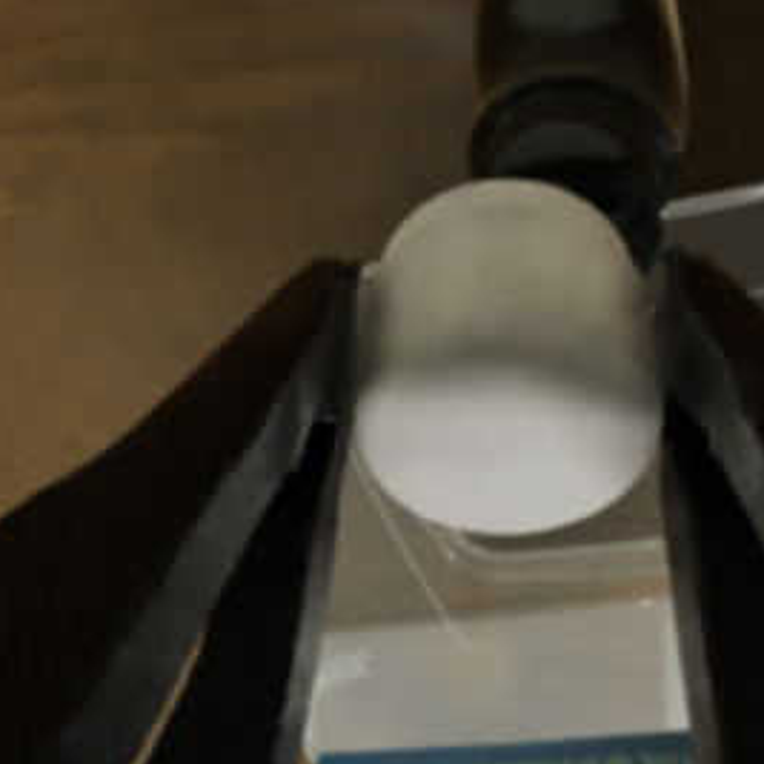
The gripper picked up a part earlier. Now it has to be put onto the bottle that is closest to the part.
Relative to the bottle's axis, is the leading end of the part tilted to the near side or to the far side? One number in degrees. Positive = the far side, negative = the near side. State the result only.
1

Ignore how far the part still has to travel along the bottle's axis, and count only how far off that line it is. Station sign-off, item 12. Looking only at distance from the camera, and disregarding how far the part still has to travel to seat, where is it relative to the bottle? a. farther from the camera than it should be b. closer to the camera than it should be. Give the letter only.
a

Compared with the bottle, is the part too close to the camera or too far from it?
Too far

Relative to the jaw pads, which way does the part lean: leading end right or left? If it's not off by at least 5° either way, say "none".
none

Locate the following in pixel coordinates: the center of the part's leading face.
(506, 283)

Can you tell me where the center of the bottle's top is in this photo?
(564, 231)

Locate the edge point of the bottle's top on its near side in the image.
(577, 149)

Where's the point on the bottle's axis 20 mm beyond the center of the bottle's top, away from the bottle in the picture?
(550, 351)

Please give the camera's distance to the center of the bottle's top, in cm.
11.2 cm

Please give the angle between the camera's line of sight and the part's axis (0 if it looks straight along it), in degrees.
41°

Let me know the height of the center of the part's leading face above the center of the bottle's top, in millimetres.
10 mm

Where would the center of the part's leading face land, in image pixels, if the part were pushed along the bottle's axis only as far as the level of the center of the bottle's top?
(516, 228)

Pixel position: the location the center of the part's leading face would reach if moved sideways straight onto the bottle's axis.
(557, 286)
